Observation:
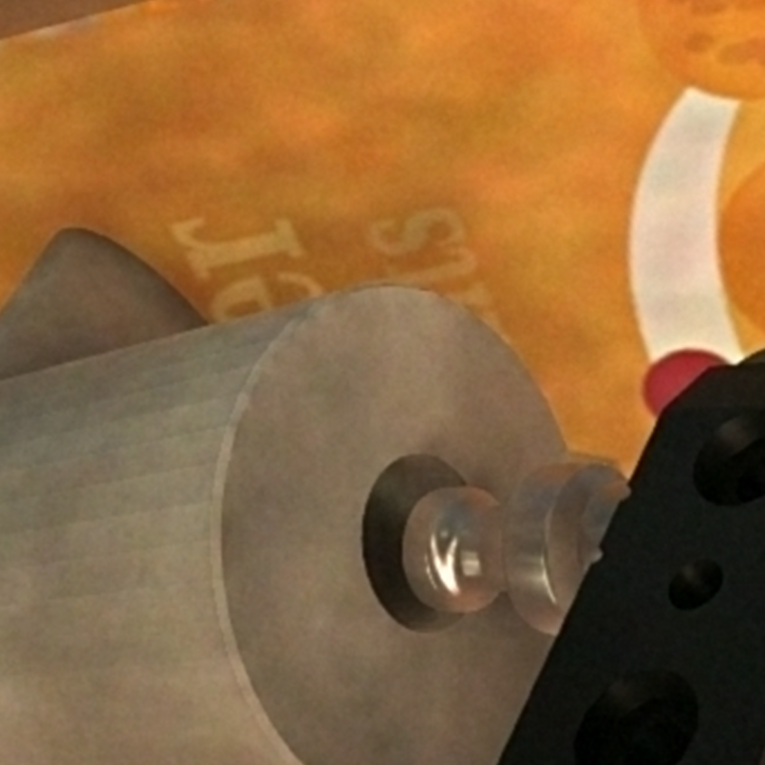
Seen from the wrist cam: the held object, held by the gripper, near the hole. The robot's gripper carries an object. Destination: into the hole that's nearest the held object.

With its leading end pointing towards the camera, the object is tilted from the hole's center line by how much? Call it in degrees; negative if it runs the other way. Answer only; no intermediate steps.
0

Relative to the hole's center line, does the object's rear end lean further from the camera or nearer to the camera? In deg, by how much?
0°

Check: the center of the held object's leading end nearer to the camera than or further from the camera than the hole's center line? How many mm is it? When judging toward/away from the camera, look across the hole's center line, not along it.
0 mm

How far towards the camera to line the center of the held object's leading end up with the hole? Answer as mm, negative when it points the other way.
0
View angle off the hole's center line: 47°
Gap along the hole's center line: 1 mm
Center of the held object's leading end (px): [433, 548]
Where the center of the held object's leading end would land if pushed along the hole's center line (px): [427, 549]
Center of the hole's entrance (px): [425, 542]

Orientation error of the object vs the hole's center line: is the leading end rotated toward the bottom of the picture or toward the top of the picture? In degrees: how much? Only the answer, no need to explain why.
5° up

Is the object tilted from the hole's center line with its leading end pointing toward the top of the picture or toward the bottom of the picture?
Up
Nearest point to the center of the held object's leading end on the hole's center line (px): [431, 541]
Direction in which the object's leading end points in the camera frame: [-0.78, 0.13, 0.61]
